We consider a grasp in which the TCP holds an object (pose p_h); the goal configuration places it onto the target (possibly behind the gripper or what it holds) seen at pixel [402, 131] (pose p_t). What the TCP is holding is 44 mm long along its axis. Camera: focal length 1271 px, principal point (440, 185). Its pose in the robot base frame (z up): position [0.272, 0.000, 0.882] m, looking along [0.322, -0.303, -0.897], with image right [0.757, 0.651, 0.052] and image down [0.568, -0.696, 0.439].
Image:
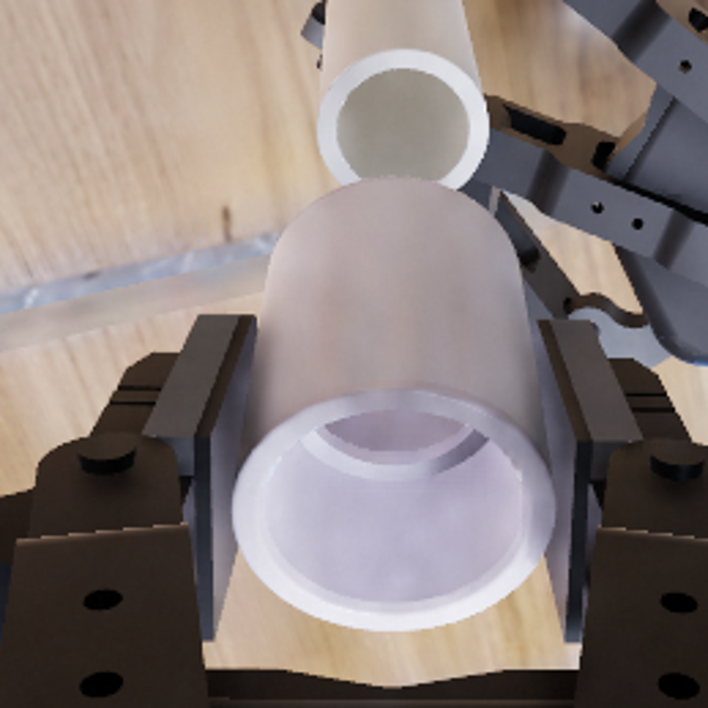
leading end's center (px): (394, 285)
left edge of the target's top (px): (315, 136)
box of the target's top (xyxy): [316, 51, 487, 208]
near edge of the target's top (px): (398, 49)
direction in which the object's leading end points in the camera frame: [-0.03, -0.48, 0.87]
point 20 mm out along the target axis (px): (406, 188)
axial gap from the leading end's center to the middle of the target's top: 33.8 mm
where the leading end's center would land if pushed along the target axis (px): (390, 176)
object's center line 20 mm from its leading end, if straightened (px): (397, 370)
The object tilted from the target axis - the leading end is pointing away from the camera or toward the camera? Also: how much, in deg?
toward, 3°
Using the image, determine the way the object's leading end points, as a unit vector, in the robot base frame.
[-0.02, 0.05, -1.00]
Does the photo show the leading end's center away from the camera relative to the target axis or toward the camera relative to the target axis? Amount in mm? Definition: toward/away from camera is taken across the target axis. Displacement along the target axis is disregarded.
away, 7.6 mm
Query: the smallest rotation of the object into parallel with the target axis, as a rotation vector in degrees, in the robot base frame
[-3, -1, 0]
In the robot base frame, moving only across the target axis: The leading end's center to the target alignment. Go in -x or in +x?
-x
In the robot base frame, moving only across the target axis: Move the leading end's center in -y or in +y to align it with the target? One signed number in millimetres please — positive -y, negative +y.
-7.1
